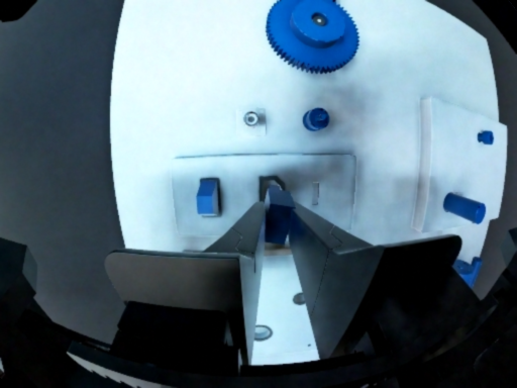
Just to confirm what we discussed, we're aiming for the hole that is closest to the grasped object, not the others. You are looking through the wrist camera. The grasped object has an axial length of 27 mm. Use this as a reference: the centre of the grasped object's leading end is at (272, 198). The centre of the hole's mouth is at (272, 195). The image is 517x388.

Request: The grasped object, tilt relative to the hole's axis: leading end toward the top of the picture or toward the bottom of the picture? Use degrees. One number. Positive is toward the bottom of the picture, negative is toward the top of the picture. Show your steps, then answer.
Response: Leading end at (272, 198)
20 mm back along its center line: (276, 217)
If it were straight, that would be at (276, 208)
The difference has a component of 9.3 px toward the bottom of the picture
At about 2.0 px/mm, that's 9.3 / 2.0 = 4.6 mm
Its rear end leans asin(4.6 / 20) = 13° that way, so its leading end points toward the top of the picture
=> -13
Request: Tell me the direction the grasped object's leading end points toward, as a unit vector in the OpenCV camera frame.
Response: [-0.03, -0.44, 0.90]
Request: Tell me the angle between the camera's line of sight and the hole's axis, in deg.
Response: 14
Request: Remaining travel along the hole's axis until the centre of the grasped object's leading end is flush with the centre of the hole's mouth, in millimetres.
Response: Can't tell exactly from nearly end-on: probably 0 to 13 mm. A look from the side would help.
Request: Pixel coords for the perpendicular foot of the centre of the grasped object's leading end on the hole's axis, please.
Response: (273, 199)
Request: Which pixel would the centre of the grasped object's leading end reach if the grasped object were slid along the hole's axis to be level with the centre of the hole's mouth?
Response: (271, 195)
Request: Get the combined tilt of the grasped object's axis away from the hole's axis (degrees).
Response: 13
